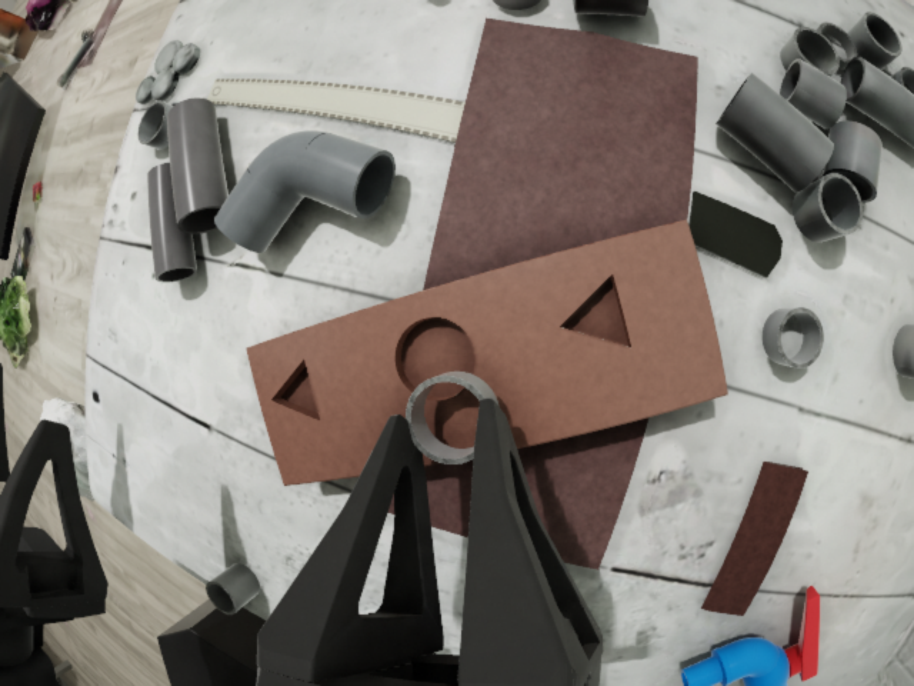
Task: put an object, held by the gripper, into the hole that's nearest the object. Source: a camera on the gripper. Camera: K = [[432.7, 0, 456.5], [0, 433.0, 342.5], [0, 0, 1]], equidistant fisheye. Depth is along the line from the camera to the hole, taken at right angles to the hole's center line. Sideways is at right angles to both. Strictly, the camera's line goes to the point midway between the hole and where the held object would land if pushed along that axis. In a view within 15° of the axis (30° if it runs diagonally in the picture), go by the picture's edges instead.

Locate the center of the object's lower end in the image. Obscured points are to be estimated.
[458, 413]
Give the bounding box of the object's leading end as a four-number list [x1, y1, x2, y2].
[419, 371, 500, 453]
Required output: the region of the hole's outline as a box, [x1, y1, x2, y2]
[395, 317, 475, 400]
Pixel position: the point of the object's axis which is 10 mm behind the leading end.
[448, 420]
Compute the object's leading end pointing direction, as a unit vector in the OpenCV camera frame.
[0.31, -0.06, 0.95]
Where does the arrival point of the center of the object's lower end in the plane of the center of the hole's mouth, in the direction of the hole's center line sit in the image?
[465, 406]
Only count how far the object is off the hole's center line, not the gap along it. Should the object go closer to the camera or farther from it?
Farther
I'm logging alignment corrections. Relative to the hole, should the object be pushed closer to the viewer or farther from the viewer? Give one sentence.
It should be pushed farther from the viewer.
